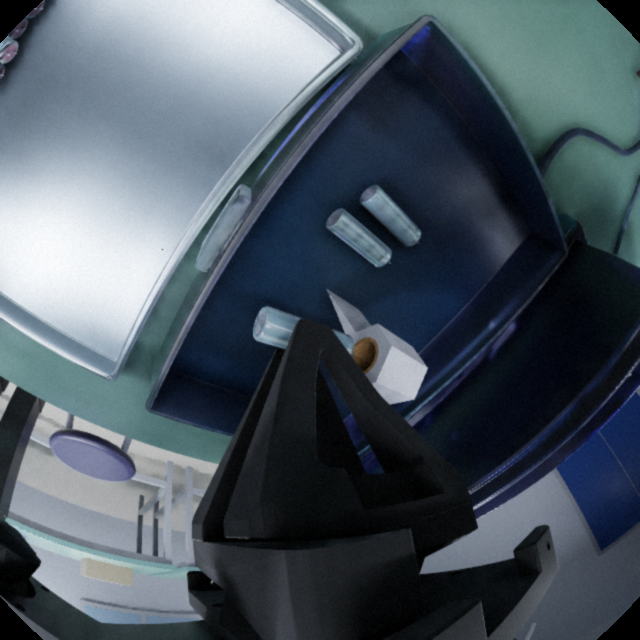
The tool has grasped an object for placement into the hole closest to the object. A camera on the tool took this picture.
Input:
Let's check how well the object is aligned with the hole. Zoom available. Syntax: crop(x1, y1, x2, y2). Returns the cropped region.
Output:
crop(240, 260, 400, 420)
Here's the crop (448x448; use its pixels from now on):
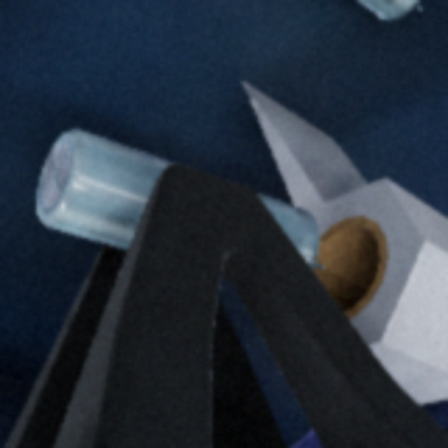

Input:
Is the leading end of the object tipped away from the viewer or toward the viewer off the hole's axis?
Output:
toward

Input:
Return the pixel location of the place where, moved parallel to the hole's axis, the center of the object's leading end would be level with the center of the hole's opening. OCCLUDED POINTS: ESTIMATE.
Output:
[334, 268]

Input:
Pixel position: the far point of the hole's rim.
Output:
[315, 255]

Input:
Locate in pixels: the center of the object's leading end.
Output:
[315, 258]

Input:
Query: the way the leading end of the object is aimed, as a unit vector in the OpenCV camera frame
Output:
[0.82, 0.30, 0.48]

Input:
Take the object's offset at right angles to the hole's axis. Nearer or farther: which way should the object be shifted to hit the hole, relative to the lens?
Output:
Nearer

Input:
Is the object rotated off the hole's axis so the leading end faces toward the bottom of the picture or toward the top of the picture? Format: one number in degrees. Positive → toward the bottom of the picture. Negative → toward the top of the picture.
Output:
-8.0

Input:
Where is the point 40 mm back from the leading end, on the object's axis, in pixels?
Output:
[86, 185]

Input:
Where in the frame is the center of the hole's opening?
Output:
[342, 269]

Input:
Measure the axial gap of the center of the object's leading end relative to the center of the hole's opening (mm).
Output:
4.5 mm

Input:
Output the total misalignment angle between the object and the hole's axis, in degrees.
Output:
8.5°
